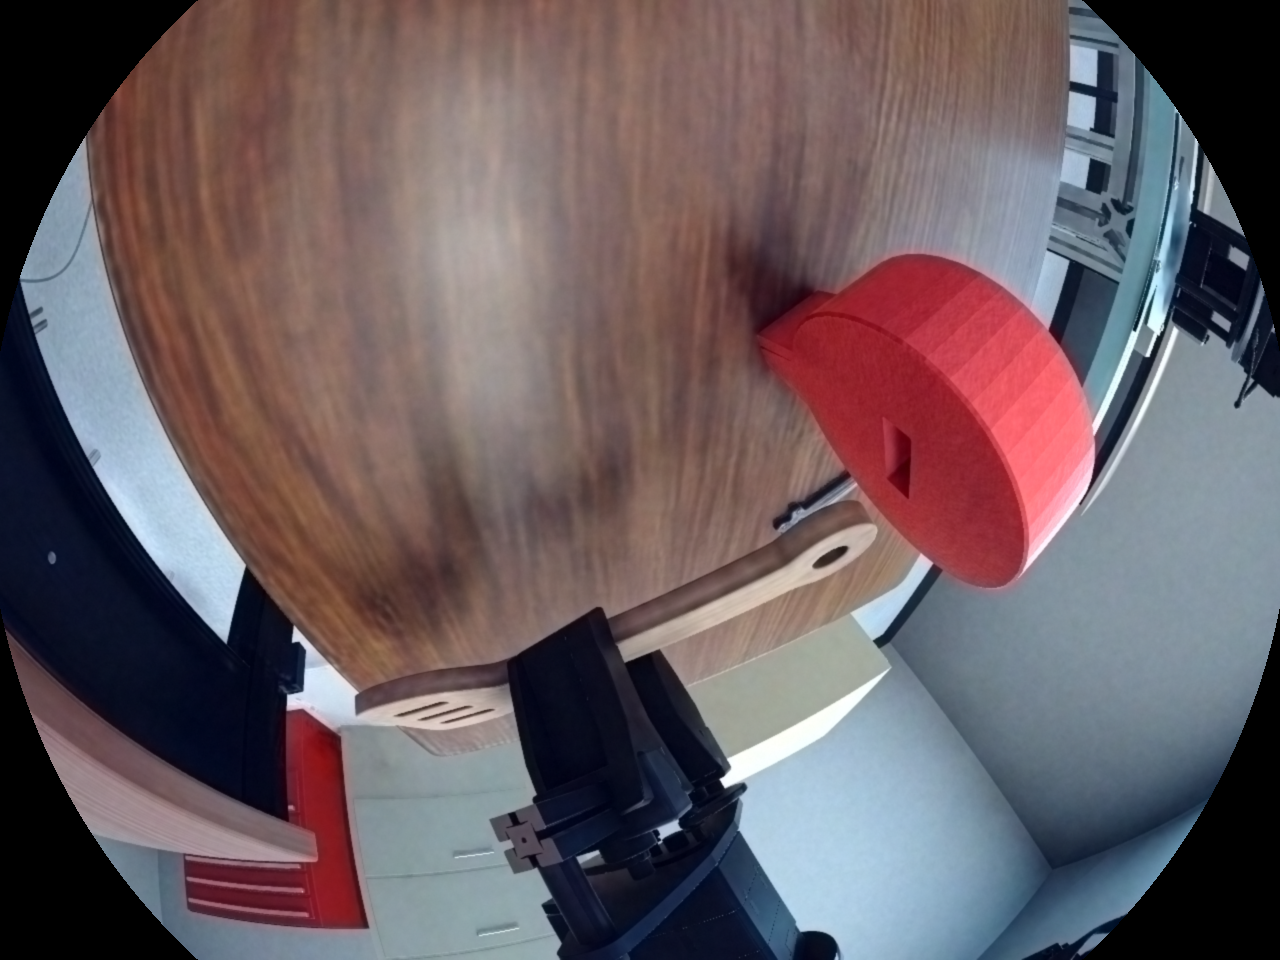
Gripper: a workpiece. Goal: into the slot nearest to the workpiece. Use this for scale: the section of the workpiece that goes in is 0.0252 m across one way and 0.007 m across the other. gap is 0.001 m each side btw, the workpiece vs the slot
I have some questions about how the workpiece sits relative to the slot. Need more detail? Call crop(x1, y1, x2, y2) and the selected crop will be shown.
crop(580, 350, 1040, 810)
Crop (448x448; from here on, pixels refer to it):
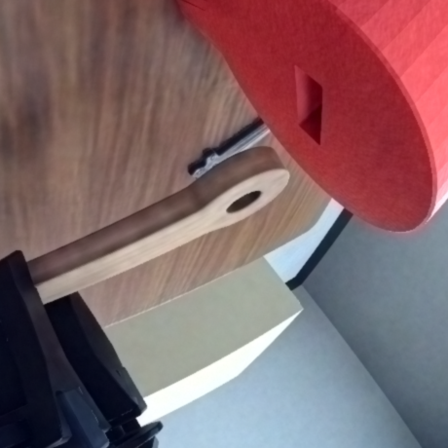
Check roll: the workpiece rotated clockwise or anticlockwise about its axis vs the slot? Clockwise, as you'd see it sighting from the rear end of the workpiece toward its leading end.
clockwise
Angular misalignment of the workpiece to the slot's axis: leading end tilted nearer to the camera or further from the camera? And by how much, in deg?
1° nearer
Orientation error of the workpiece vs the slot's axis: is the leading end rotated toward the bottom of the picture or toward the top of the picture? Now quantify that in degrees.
11° down
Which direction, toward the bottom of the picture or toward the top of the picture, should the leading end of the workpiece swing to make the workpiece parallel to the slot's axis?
up
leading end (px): [283, 165]
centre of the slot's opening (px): [309, 108]
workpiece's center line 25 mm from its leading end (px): [191, 214]
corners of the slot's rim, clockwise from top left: [294, 64], [322, 86], [320, 145], [298, 125]
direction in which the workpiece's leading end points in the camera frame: [0.87, -0.45, -0.17]
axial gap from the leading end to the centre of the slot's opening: 15 mm
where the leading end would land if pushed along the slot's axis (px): [325, 128]
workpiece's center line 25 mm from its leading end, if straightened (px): [202, 231]
